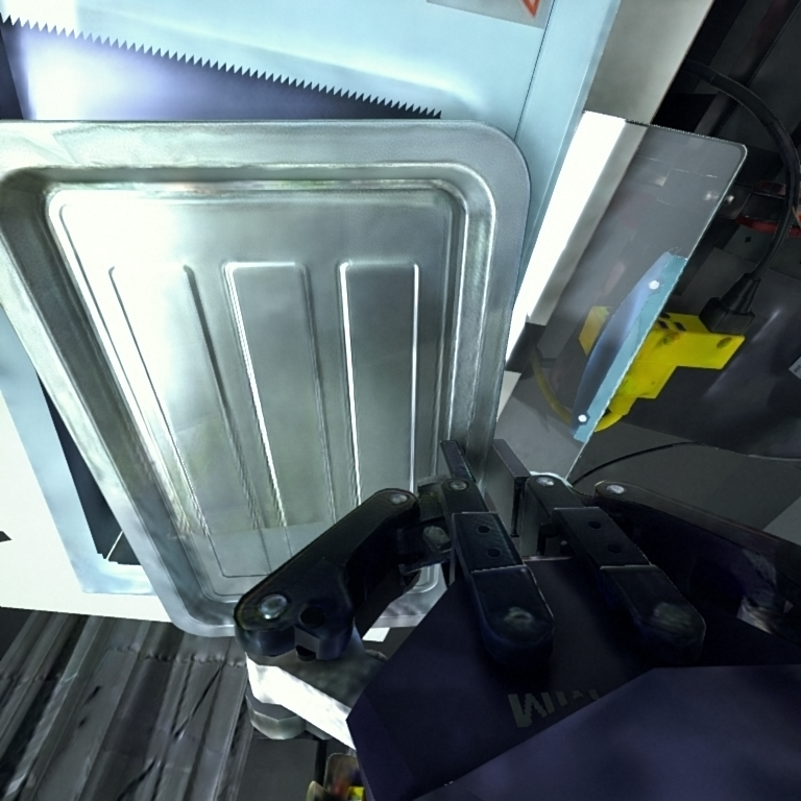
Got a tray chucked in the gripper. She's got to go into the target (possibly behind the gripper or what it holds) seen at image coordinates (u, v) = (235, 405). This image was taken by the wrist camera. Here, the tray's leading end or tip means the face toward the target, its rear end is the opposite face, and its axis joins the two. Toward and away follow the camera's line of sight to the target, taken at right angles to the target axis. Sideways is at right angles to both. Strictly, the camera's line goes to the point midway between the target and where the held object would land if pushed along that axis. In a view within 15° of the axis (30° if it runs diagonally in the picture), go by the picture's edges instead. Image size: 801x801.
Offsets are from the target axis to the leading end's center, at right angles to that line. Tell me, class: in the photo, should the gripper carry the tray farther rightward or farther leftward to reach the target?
It should carry it farther leftward.
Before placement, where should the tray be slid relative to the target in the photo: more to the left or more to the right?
It should be slid more to the left.
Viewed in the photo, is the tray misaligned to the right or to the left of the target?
Right
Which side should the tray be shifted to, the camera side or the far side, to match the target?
The camera side, 10 mm.
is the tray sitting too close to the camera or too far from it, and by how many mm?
too far from the camera, 10 mm
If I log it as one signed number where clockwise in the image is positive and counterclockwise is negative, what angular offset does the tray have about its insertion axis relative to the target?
-10°
